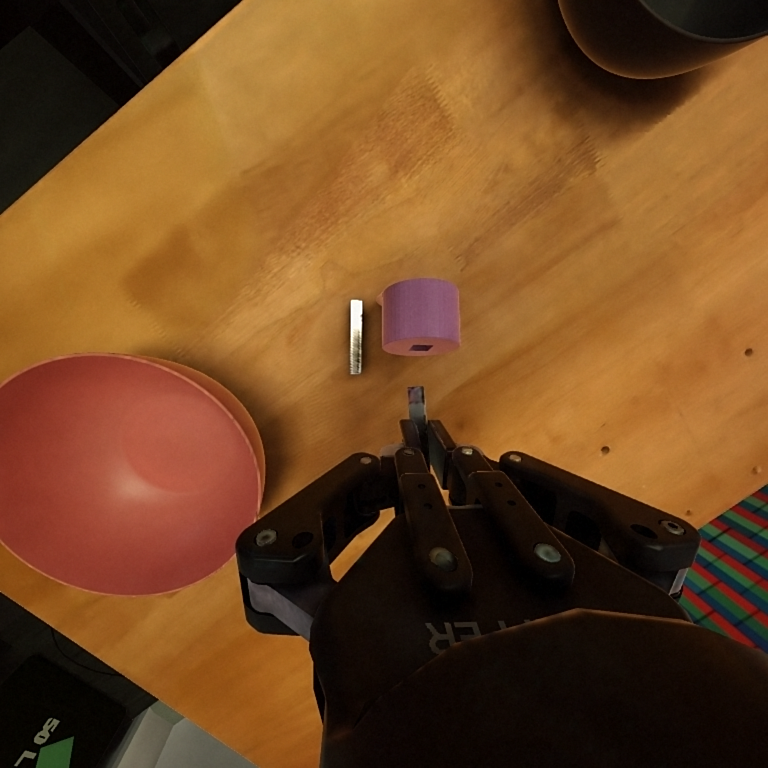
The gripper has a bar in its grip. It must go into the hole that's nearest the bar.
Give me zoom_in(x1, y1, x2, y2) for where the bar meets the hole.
zoom_in(340, 310, 480, 450)
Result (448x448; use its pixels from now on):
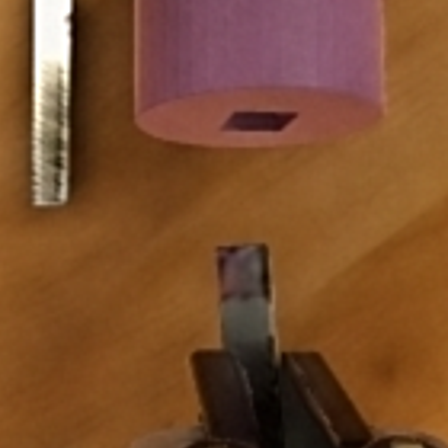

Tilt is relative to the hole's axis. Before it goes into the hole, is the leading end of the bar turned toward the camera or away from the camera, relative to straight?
away

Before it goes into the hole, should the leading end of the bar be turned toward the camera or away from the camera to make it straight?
toward

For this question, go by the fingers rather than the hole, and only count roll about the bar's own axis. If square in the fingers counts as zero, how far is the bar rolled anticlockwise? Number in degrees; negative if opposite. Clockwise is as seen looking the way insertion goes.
14

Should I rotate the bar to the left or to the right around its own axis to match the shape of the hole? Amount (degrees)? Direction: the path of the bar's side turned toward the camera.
right, 17°

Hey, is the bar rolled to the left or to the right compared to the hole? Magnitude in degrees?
left, 17°

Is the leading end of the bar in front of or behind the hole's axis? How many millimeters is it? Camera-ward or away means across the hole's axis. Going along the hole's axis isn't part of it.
Can't tell exactly from this view: probably between 1.0 mm in front and 10.0 mm behind. A closer look or another angle would help.
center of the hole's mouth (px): [258, 121]
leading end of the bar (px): [244, 253]
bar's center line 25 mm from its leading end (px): [251, 386]
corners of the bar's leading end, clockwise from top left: [215, 246], [267, 242], [271, 259], [223, 262]
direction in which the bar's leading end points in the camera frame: [-0.02, -0.96, 0.27]

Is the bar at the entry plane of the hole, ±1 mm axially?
no
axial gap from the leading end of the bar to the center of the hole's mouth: 24.5 mm
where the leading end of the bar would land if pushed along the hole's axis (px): [242, 125]
